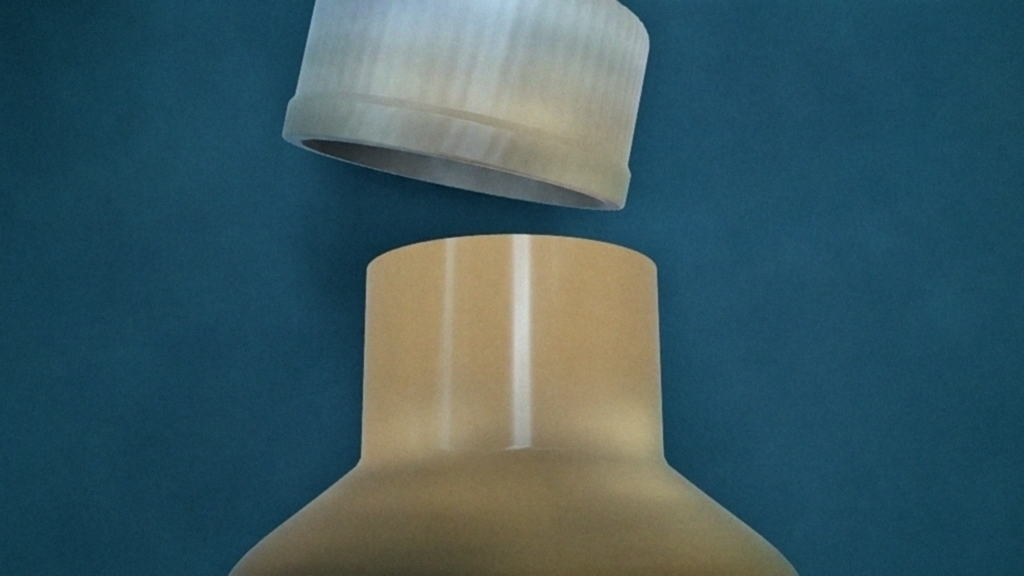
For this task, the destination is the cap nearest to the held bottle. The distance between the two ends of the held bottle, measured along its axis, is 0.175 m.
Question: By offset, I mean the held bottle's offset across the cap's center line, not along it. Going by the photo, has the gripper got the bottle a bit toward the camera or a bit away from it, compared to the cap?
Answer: A bit toward the camera, 2.5 mm.

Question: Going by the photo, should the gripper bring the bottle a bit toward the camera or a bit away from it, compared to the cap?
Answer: A bit away from the camera, 2.5 mm.

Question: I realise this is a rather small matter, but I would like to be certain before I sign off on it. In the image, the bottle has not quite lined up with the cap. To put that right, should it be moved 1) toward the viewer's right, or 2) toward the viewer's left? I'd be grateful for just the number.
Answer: 2

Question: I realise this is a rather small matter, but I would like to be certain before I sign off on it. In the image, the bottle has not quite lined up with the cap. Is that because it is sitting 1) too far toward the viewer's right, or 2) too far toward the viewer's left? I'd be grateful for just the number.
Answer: 1

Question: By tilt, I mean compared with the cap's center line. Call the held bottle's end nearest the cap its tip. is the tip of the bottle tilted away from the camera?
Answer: yes

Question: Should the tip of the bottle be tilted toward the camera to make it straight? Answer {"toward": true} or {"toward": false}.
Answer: {"toward": true}

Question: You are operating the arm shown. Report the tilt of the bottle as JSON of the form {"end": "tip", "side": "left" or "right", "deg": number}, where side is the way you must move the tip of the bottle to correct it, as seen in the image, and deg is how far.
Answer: {"end": "tip", "side": "right", "deg": 10.7}

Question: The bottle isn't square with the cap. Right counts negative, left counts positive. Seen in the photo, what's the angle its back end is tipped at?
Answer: -10.7°

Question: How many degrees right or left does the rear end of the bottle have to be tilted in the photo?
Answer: 10.7° left.
